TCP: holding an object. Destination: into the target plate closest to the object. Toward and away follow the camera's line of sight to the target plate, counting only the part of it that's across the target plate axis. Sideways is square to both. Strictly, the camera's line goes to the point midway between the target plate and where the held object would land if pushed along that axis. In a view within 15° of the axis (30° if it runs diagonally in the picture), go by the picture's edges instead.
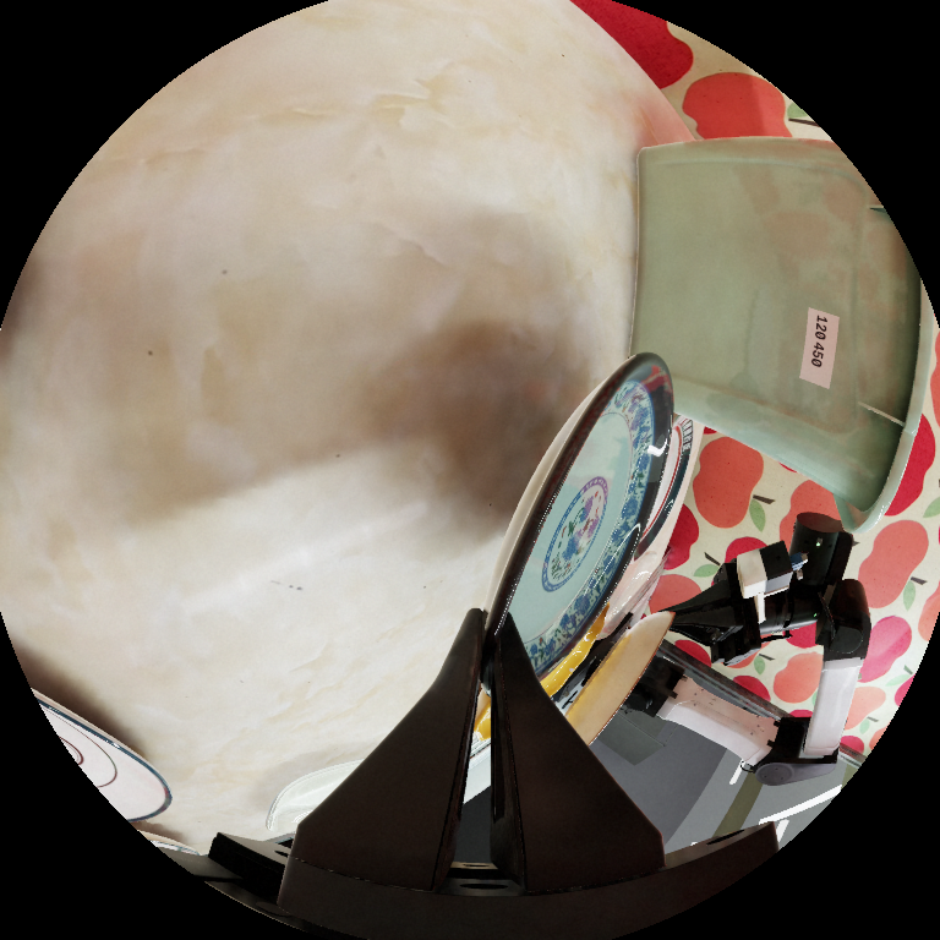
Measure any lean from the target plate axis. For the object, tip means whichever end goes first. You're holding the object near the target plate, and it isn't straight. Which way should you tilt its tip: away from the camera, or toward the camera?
away

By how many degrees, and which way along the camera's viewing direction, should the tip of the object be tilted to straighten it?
2° away from the camera

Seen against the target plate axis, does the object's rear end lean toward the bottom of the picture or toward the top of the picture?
up

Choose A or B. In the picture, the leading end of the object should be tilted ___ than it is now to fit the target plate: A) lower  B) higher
B

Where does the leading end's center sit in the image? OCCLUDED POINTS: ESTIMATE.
(597, 675)

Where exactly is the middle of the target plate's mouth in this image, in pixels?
(550, 674)

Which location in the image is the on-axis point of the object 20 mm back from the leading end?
(614, 685)

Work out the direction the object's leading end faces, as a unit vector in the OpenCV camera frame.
[-0.68, -0.33, 0.66]

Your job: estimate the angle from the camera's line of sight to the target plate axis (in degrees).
78

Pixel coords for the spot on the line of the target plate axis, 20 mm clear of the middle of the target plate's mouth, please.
(564, 686)

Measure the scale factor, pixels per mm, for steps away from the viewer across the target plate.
0.2

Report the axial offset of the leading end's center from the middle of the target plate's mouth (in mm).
41

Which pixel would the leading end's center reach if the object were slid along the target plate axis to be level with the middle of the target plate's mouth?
(566, 652)
